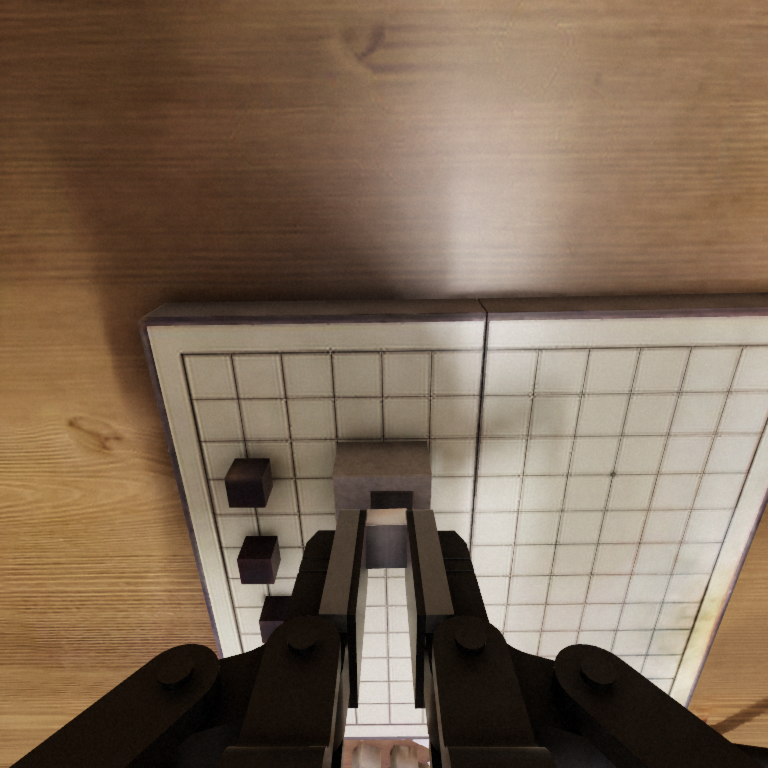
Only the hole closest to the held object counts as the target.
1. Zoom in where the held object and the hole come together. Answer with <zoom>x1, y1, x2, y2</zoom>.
<zoom>320, 460, 440, 580</zoom>
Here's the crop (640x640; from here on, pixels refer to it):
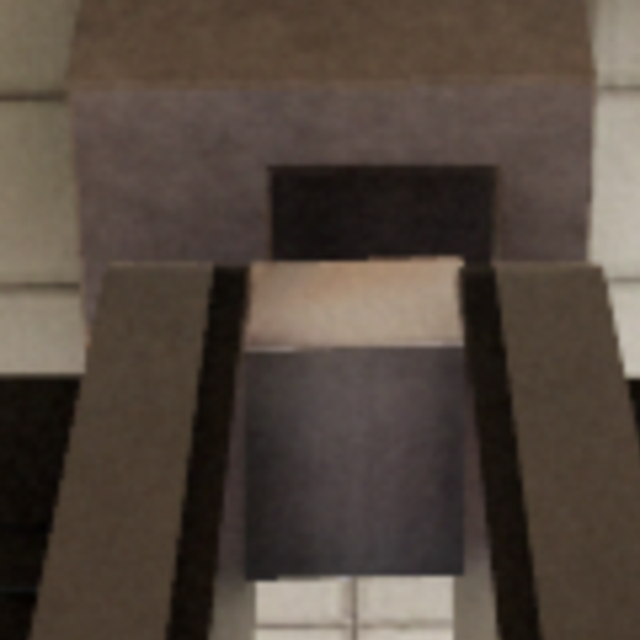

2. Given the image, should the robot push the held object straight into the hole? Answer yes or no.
No. Swing the held object's rear end 18° away from the camera, pivoting on its leading end. Shift the held object 1.5 mm right. Then guide it straight in.
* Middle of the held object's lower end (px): [353, 367]
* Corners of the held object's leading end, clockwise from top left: [236, 263], [463, 256], [469, 470], [245, 476]
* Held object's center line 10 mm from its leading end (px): [352, 457]
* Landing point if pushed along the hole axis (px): [353, 265]
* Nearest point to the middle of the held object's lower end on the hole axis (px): [384, 361]
